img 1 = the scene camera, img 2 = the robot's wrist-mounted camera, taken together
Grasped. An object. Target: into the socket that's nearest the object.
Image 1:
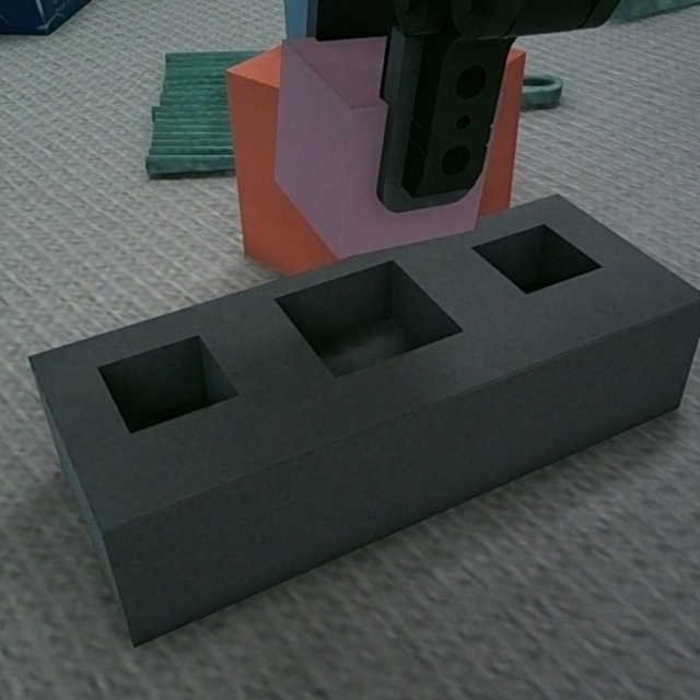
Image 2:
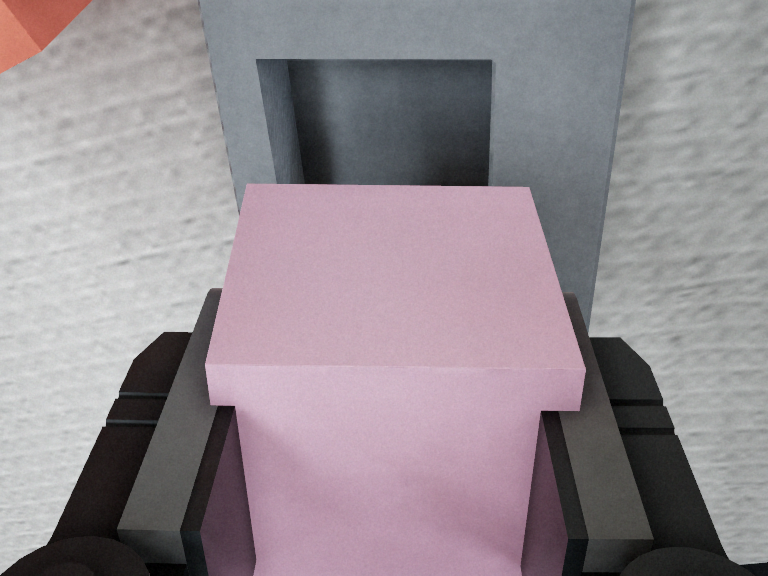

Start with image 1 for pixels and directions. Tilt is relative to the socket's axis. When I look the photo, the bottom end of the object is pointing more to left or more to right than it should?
left

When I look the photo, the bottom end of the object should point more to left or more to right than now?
right

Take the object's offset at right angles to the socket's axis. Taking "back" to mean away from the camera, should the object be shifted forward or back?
back

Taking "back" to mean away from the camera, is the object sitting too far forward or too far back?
too far forward

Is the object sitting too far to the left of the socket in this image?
No

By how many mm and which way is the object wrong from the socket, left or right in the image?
1.5 mm right

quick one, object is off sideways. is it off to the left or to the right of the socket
to the right

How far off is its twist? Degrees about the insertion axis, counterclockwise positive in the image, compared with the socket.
-2

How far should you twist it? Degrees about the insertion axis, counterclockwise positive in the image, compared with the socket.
+2

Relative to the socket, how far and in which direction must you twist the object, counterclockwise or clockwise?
Twist it 2° counterclockwise.
